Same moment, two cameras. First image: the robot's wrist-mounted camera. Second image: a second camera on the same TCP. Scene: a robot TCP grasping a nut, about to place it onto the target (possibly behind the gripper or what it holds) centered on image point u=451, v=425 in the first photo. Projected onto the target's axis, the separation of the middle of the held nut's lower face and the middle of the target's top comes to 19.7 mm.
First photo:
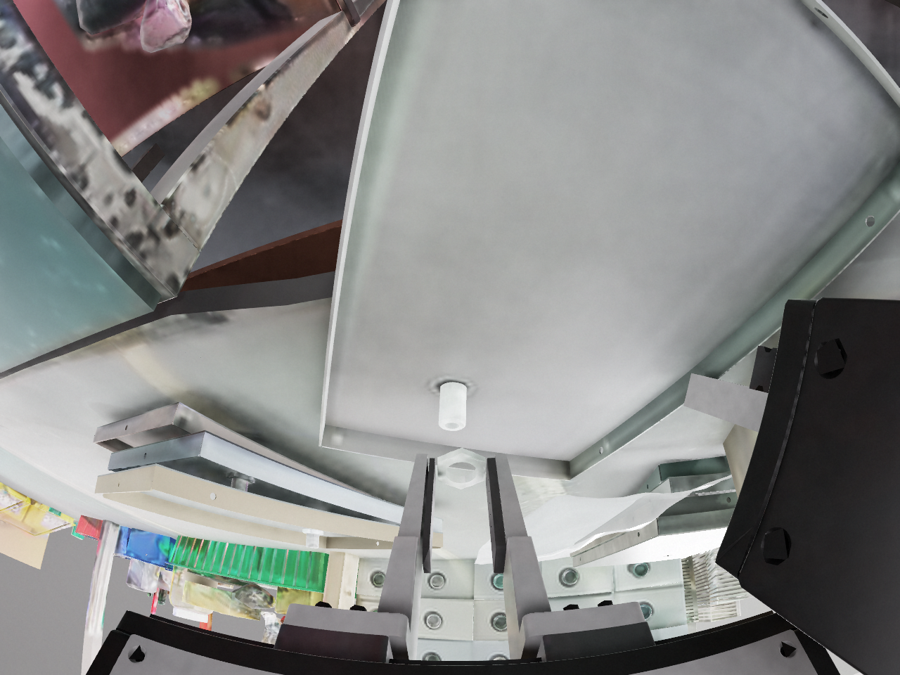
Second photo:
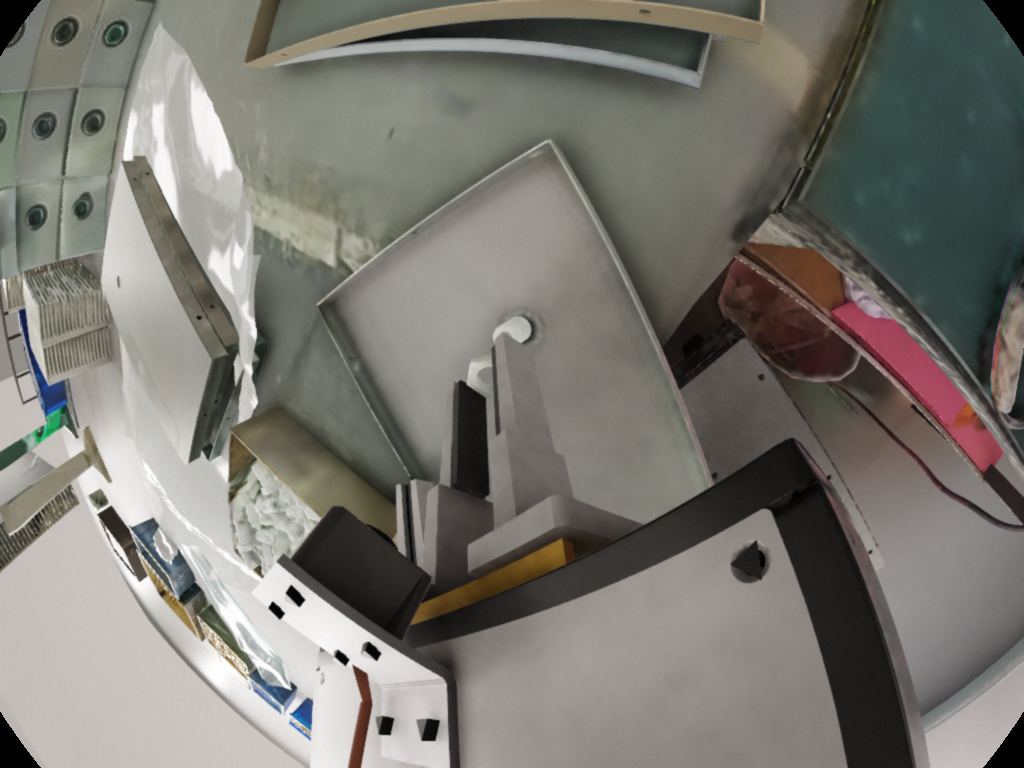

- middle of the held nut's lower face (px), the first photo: (461, 465)
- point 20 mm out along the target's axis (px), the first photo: (450, 472)
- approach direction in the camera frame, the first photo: [0.04, -0.81, 0.59]
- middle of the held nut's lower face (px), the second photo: (492, 373)
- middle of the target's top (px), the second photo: (505, 338)
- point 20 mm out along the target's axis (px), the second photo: (485, 351)
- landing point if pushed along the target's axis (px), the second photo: (511, 358)
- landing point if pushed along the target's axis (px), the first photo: (462, 418)

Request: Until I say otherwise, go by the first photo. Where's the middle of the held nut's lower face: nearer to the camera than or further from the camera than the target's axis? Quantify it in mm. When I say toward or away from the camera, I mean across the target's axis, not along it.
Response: nearer, 7.5 mm

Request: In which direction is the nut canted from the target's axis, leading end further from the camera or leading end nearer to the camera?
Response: further

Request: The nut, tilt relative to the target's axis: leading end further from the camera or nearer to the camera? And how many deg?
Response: further, 24 deg

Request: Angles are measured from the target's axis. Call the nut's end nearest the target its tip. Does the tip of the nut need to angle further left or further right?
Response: Further right

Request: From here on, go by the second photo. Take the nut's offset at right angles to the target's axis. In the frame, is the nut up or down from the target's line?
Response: It's down from the line in the frame.

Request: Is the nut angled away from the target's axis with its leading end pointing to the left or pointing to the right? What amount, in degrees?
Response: left, 15 deg

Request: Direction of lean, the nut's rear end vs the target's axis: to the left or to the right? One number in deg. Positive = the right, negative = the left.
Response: 15
